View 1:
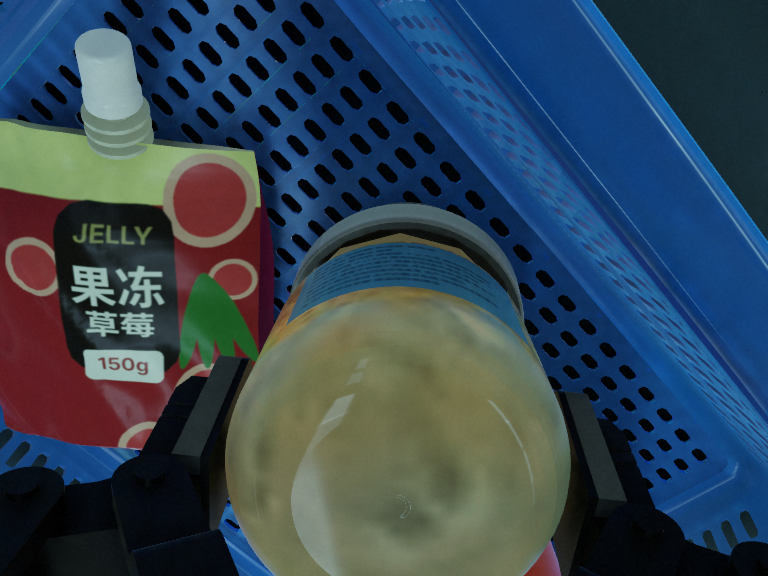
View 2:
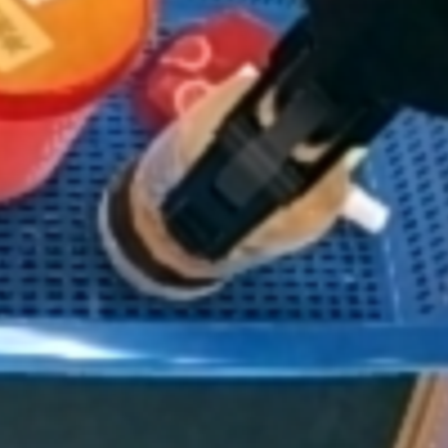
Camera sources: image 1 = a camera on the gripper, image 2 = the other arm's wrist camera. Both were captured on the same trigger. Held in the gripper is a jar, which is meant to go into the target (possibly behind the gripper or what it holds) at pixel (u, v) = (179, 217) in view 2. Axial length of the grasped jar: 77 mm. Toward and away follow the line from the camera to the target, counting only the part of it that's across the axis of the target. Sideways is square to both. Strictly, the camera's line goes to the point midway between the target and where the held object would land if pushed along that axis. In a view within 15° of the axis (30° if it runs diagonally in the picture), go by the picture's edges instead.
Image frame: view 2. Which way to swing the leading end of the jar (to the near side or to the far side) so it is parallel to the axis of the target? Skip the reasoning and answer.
Near side

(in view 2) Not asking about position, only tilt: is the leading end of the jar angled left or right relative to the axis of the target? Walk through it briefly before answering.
Leading end at (195, 207)
10 mm back along its center line: (206, 200)
If it were straight, that would be at (202, 197)
The difference has a component of 4.6 px right
At about 2.35 px/mm, that's 4.6 / 2.35 = 2.0 mm
Its back end leans asin(2.0 / 10) = 12° that way, so its leading end points left
=> Left
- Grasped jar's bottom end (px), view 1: (400, 345)
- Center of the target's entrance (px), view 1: (404, 328)
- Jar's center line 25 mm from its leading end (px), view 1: (399, 383)
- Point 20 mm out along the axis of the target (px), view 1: (402, 367)
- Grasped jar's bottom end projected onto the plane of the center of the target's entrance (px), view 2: (185, 220)
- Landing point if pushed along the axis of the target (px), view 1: (401, 318)
